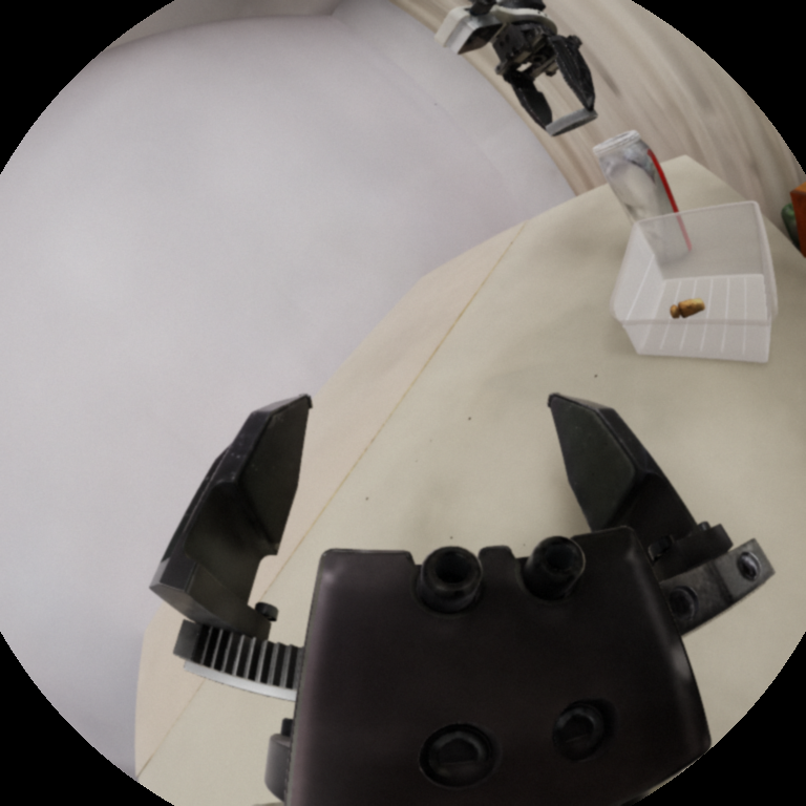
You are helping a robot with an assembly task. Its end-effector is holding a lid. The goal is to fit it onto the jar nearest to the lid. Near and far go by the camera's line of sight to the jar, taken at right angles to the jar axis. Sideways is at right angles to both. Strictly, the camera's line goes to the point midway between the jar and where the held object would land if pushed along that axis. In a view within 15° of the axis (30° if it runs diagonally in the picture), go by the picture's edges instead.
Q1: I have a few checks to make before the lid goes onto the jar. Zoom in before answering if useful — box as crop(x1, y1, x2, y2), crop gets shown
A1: crop(510, 70, 650, 210)
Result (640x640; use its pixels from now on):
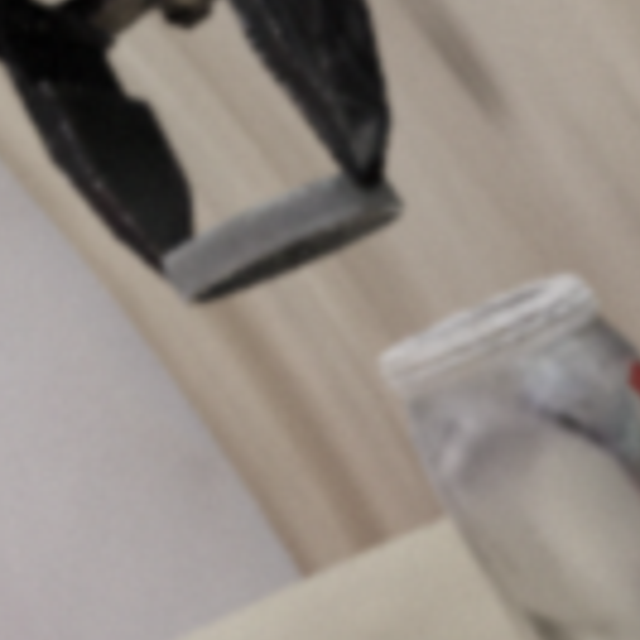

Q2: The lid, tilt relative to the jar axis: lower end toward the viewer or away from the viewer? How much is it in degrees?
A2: Toward, 5°

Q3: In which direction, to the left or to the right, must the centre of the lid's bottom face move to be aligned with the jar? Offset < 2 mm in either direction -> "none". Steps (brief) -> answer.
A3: Lower end at [295, 256], jar at [475, 314]
Gap along the axis ≈ 23.5 mm
Pushed straight on, it lands at [364, 358]
Its miss has a component of 118.0 px to the left
Scale that way ≈ 4.81 px/mm
Offset = 118.0 / 4.81 = 24.5 mm
Answer: Right
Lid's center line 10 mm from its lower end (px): [267, 213]
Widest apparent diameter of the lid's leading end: 241 px
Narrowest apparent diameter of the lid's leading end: 25 px
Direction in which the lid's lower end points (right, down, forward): [0.55, 0.75, 0.38]
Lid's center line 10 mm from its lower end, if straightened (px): [264, 214]
